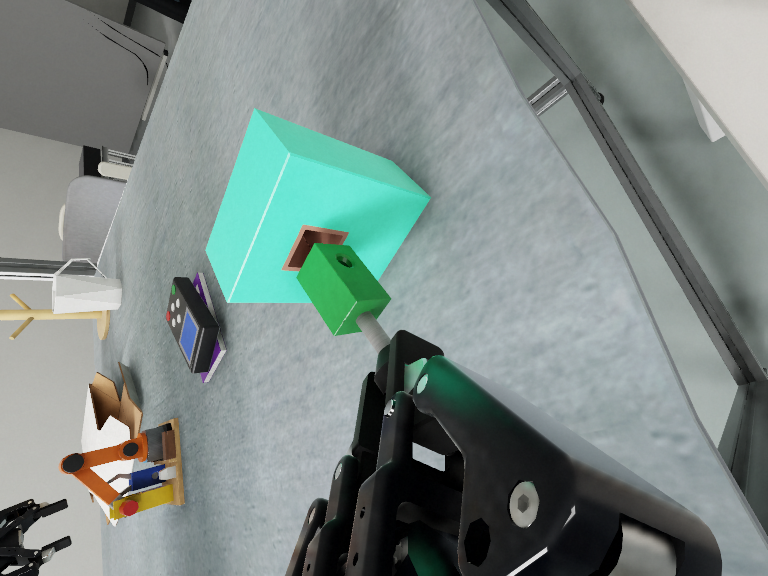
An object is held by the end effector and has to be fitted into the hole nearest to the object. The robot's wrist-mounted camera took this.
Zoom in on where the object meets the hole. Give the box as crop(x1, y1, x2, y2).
crop(250, 190, 430, 370)
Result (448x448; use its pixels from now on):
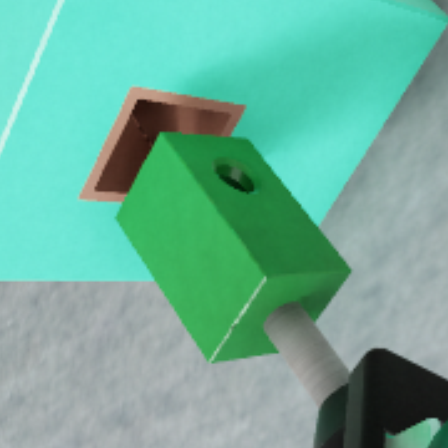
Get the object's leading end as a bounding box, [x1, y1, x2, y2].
[113, 130, 248, 218]
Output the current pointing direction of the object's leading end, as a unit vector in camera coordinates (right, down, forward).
[-0.55, -0.69, 0.47]
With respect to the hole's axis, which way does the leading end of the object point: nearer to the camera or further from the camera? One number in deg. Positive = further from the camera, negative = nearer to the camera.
-5
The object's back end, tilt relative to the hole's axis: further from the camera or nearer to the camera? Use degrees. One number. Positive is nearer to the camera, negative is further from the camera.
-5
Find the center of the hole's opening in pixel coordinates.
(163, 151)
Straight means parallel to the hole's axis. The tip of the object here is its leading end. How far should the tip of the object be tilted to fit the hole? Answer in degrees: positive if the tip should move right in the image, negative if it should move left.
+2°
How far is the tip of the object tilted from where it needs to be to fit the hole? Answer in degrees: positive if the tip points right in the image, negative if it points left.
-2°
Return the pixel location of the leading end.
(181, 177)
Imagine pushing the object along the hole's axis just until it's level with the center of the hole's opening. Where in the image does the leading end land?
(164, 150)
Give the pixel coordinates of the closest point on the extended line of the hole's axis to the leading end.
(181, 178)
